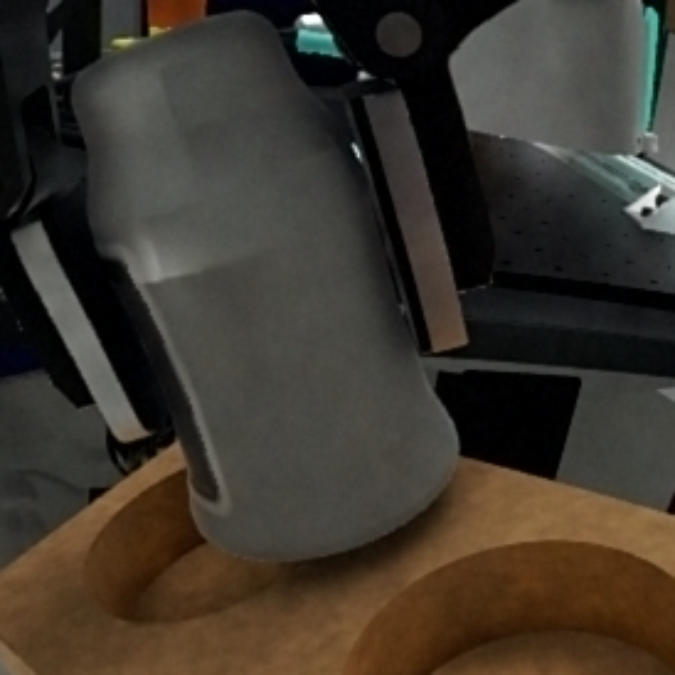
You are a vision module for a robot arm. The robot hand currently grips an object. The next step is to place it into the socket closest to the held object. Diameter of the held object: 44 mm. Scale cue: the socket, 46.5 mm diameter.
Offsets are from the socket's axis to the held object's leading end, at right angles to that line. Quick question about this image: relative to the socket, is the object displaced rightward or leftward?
It's displaced rightward.
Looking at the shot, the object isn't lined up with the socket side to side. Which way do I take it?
Left
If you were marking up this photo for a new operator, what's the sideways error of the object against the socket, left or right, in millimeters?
Right, 21.2 mm
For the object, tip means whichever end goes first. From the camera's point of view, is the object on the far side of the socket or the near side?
The near side
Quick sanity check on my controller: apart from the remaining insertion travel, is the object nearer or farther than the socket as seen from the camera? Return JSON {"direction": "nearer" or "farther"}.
{"direction": "nearer"}
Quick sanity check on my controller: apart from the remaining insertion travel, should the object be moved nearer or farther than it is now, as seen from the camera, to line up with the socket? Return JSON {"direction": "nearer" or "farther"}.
{"direction": "farther"}
